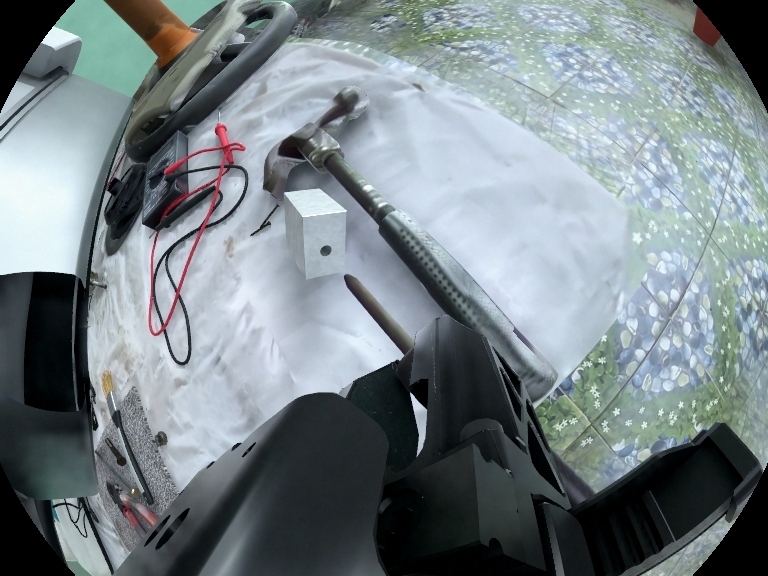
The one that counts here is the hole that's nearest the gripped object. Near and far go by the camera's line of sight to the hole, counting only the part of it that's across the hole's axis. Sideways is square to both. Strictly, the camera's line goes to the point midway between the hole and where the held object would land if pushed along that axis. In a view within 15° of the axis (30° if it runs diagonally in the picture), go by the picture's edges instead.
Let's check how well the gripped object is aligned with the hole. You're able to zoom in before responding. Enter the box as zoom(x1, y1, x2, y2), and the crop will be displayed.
zoom(290, 210, 420, 340)
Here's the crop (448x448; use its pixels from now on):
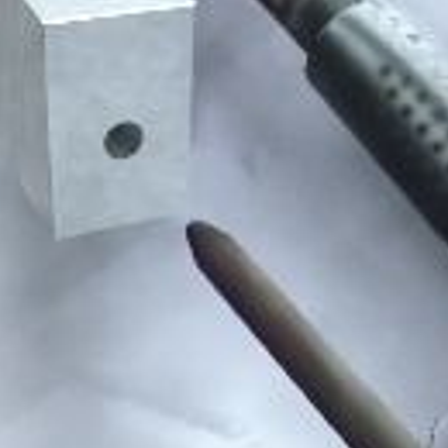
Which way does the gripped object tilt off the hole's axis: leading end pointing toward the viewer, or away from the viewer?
toward
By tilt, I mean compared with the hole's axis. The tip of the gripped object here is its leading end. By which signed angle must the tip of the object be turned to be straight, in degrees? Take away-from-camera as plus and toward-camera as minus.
+6.1°
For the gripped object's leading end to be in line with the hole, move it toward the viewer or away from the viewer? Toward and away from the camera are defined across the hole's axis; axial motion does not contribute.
away
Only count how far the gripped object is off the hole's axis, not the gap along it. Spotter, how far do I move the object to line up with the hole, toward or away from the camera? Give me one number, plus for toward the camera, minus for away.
-4 mm
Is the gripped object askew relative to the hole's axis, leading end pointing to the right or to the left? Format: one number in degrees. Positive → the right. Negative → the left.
-1.7
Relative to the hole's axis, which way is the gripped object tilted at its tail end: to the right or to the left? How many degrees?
right, 1.7°
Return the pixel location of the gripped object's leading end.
(194, 229)
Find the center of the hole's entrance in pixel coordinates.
(123, 140)
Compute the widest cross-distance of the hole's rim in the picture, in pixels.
42 px
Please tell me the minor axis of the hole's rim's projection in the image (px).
34 px
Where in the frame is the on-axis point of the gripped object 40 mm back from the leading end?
(373, 434)
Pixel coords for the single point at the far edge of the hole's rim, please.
(134, 154)
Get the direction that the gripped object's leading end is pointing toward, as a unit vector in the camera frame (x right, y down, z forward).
[-0.55, -0.57, 0.61]
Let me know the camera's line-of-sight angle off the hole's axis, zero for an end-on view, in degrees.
33.3°
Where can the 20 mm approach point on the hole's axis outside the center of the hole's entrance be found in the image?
(171, 201)
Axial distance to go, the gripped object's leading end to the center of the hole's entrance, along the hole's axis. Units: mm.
33 mm
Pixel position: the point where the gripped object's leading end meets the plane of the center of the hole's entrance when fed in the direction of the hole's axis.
(112, 123)
